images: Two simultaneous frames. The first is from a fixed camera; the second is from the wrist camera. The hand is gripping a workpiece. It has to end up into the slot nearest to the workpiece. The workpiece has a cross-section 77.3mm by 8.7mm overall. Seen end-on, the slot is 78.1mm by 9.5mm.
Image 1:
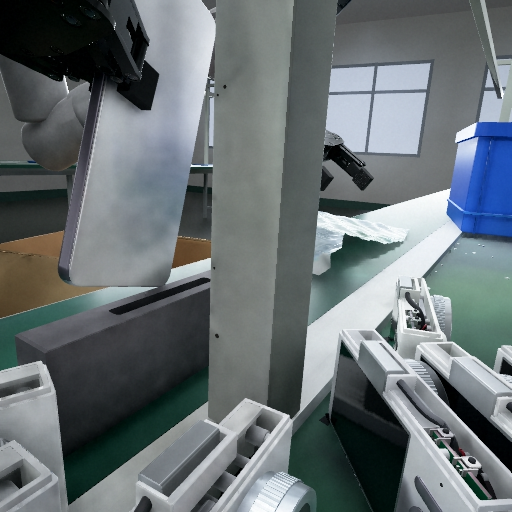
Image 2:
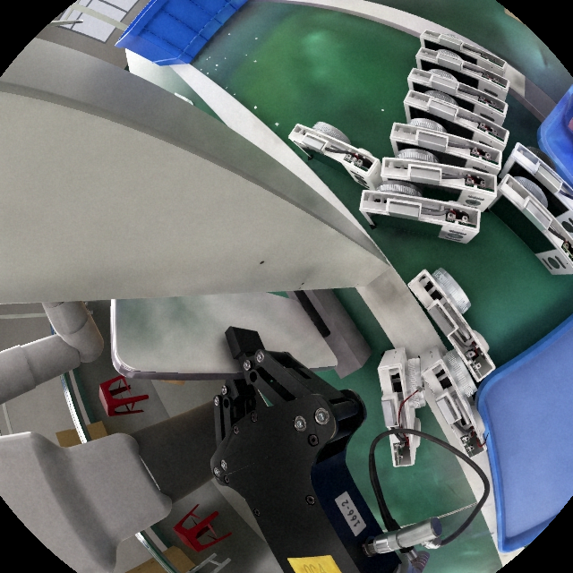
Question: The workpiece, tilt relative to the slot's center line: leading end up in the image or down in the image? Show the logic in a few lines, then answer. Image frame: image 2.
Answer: Leading end at (315, 333)
50 mm back along its center line: (279, 329)
If it were straight, that would be at (289, 344)
The difference has a component of 17.4 px up in the image
At about 1.33 px/mm, that's 17.4 / 1.33 = 13.1 mm
Its tail end leans asin(13.1 / 50) = 15° that way, so its leading end points down in the image
Final answer: down

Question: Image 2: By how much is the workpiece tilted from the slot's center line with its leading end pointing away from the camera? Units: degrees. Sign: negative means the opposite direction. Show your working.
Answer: Leading end at (315, 333)
50 mm back along its center line: (279, 329)
If it were straight, that would be at (289, 344)
The difference has a component of 7.2 px away from the camera
At about 1.13 px/mm, that's 7.2 / 1.13 = 6.4 mm
Its tail end leans asin(6.4 / 50) = 7° that way, so its leading end points towards the camera
Final answer: -7

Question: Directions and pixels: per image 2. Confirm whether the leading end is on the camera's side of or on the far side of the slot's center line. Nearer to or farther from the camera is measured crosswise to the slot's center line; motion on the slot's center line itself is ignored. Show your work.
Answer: Image 2: leading end at (315, 333), slot at (306, 302)
Image 1: leading end at (120, 286), slot at (167, 293)
Let g be the gap along the axis, d the offset away from image 2's camera, and s the offset downward in image 2
s ≈ 30.6 mm
In image 2 it looks -5.1 mm out along the axis: 0.43 g + 0.89 d - 0.13 s = -5.1
In image 1 it looks 4.4 mm out along the axis: 0.93 g + 0.32 d - 0.15 s = 4.4
Solving: g = 12.1 mm, d = -7.1 mm
Final answer: camera's side

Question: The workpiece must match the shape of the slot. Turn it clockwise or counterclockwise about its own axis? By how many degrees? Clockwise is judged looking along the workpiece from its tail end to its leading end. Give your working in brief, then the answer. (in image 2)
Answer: Across its leading end, its midline runs from (298, 306) to (335, 363)
Matched to the slot, that would run from (301, 303) to (331, 366)
So it's rolled about 9° counterclockwise
Final answer: clockwise, 9°
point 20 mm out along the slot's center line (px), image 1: (167, 261)
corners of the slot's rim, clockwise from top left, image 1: (106, 310), (203, 276), (214, 280), (118, 315)
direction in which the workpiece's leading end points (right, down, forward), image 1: [-0.18, 0.98, -0.01]
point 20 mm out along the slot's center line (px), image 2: (296, 303)
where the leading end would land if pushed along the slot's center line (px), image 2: (320, 331)
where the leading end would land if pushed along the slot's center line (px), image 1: (120, 307)
